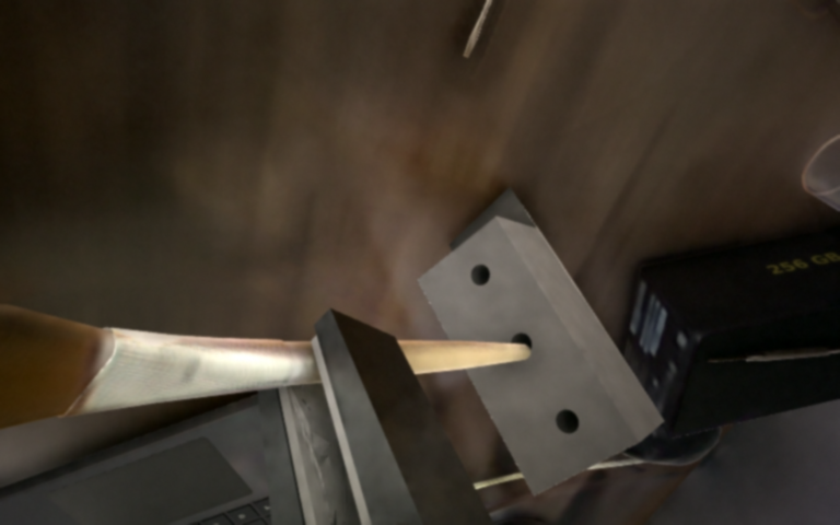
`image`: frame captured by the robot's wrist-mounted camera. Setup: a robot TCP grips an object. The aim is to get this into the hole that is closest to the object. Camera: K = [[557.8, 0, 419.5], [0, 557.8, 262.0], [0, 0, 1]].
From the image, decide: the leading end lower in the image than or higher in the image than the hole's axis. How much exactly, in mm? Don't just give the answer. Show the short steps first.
Leading end at (525, 351), hole at (521, 344)
Gap along the axis ≈ 6.8 mm
Pushed straight in, it lands at (532, 350)
Its miss has a component of 8.0 px down in the image
Scale that way ≈ 2.72 px/mm
Offset = 8.0 / 2.72 = 2.9 mm
Final answer: Lower, 2.9 mm
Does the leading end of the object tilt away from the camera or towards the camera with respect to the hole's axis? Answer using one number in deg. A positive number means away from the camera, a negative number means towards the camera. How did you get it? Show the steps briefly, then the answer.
If it were straight, the object would be seen about 24° from end-on
It's seen about 18° from end-on
Its back end leans 24 - 18 = 6° towards the camera, so its leading end points away from the camera
Final answer: 6
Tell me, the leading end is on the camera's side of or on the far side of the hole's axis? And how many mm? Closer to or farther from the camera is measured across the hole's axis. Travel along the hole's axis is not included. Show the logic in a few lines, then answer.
Leading end at (525, 351), hole at (521, 344)
Gap along the axis ≈ 6.8 mm
Pushed straight in, it lands at (532, 350)
Its miss has a component of 9.8 px towards the camera
Scale that way ≈ 2.49 px/mm
Offset = 9.8 / 2.49 = 3.9 mm
Final answer: Camera's side, 3.9 mm
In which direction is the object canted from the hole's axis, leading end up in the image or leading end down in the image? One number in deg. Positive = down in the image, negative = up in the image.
2
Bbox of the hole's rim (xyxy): [511, 332, 531, 355]
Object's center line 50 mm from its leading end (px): (470, 354)
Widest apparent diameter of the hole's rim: 23 px
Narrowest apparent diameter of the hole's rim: 21 px
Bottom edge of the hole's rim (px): (523, 355)
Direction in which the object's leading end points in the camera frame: [0.47, 0.12, 0.87]
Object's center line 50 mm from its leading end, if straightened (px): (454, 363)
